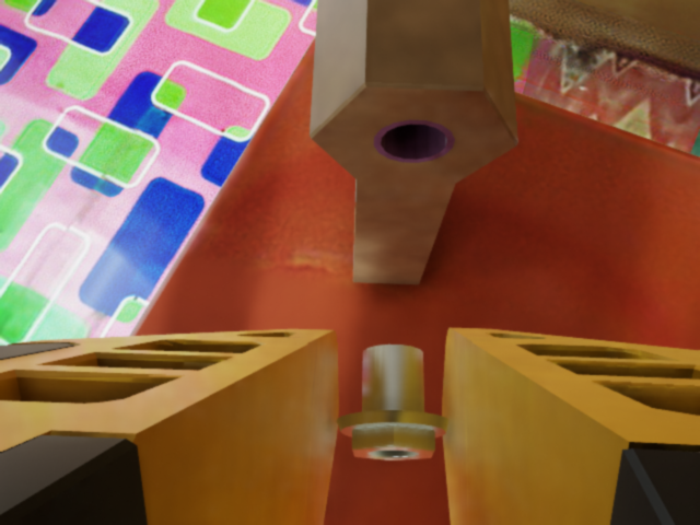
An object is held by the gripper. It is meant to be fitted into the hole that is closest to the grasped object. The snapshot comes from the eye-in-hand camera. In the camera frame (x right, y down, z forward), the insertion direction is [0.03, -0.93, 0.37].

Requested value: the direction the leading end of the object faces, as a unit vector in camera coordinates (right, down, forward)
[0.02, -0.92, 0.40]
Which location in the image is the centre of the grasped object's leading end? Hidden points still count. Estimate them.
(392, 353)
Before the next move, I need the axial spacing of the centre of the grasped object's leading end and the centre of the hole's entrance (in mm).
33.0
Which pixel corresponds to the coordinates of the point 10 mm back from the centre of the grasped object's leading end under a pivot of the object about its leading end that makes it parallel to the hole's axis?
(392, 430)
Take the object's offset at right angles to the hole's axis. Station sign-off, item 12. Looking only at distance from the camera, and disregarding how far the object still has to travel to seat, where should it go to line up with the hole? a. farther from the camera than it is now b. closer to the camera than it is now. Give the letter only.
a
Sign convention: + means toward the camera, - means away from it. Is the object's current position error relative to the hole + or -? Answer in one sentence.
The error is +.
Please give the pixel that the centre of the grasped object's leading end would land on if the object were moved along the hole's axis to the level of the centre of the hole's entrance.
(394, 136)
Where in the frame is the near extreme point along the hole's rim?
(414, 124)
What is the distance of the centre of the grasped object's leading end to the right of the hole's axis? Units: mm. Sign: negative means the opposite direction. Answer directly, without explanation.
-2.9
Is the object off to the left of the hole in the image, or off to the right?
It's off to the left.
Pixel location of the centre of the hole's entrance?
(413, 142)
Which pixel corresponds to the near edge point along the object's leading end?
(392, 344)
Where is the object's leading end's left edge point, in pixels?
(362, 353)
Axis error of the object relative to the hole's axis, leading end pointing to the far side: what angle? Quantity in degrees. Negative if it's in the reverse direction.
2.2
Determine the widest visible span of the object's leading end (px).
60
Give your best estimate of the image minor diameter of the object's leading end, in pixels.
17
